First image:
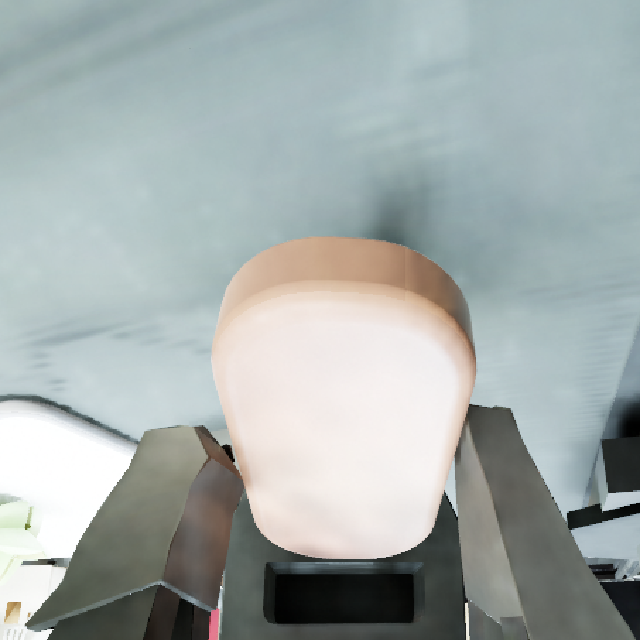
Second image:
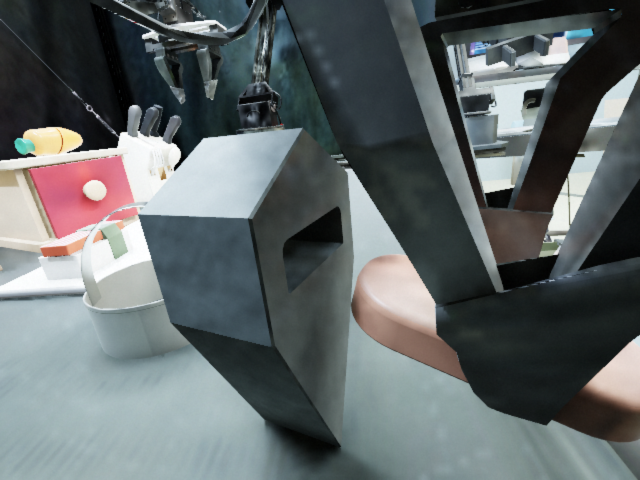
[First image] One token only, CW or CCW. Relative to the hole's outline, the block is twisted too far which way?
CW
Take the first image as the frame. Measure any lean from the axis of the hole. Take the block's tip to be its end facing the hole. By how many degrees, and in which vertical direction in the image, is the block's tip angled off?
16° down
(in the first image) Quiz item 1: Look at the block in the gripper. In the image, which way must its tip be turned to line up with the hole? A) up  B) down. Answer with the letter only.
A
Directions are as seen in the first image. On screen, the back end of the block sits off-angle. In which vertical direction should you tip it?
Down
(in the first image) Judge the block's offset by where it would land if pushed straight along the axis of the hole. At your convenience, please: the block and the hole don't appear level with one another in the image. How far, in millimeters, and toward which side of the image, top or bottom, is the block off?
Toward the top, 9.9 mm
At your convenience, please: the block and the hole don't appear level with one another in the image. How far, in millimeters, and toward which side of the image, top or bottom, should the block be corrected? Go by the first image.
Toward the bottom, 9.9 mm
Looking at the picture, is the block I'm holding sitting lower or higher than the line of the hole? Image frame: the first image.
higher
